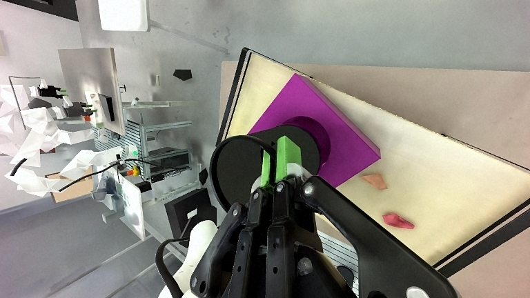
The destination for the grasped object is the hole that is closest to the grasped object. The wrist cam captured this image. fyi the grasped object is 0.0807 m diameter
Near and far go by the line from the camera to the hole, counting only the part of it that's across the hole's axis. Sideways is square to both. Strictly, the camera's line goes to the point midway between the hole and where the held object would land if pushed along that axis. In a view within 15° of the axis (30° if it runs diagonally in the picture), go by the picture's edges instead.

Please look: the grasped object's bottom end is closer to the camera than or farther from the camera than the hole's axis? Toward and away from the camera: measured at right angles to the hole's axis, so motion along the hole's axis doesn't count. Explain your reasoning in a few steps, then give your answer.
Leading end at (290, 155), hole at (300, 145)
Gap along the axis ≈ 29.8 mm
Pushed straight in, it lands at (299, 150)
Its miss has a component of 3.4 px farther from the camera
Scale that way ≈ 0.66 px/mm
Offset = 3.4 / 0.66 = 5.2 mm
Final answer: Farther
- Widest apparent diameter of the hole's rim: 59 px
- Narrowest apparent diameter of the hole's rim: 55 px
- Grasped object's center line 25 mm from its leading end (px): (282, 160)
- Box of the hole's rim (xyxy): [274, 116, 330, 173]
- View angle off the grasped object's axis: 27 degrees
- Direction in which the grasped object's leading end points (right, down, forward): [0.51, -0.21, 0.83]
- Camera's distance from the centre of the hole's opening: 25.1 cm
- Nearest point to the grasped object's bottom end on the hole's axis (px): (291, 150)
